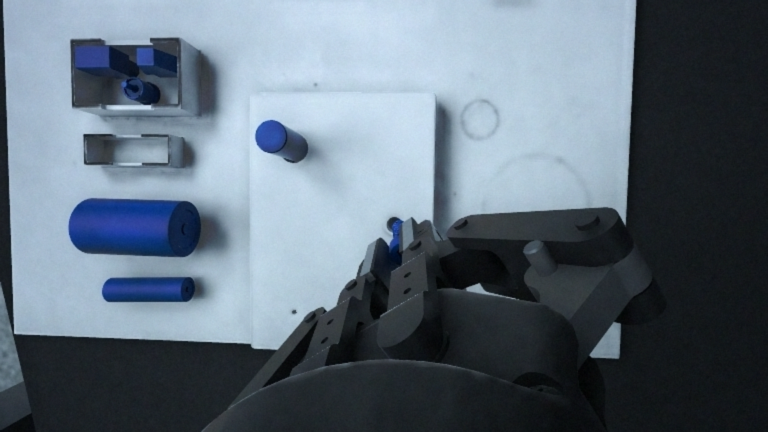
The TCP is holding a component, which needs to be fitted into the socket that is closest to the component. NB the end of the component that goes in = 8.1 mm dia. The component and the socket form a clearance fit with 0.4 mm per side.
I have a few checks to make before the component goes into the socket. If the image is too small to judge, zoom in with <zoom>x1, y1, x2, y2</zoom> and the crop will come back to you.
<zoom>360, 190, 460, 290</zoom>
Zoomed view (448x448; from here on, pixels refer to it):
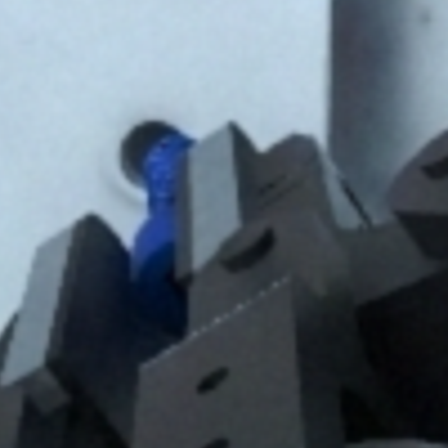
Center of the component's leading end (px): (179, 166)
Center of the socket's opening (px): (155, 156)
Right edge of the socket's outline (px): (191, 157)
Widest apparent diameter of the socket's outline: 71 px
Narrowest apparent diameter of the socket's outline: 70 px
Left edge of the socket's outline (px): (119, 156)
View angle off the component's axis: 27°
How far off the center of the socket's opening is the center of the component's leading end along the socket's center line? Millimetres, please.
Can't tell exactly from nearly end-on: about 1 to 24 mm. A look from the side would settle it.
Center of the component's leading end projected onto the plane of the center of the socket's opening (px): (182, 156)
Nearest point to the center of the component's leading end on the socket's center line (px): (150, 167)
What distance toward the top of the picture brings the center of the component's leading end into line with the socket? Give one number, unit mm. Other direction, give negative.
-0.1
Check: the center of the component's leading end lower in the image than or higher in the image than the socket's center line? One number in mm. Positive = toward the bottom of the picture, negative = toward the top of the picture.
-0.1
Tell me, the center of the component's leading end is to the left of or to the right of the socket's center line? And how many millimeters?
Right, 3.4 mm
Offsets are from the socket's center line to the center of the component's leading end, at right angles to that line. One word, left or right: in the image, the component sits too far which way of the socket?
right
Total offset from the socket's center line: 3.4 mm
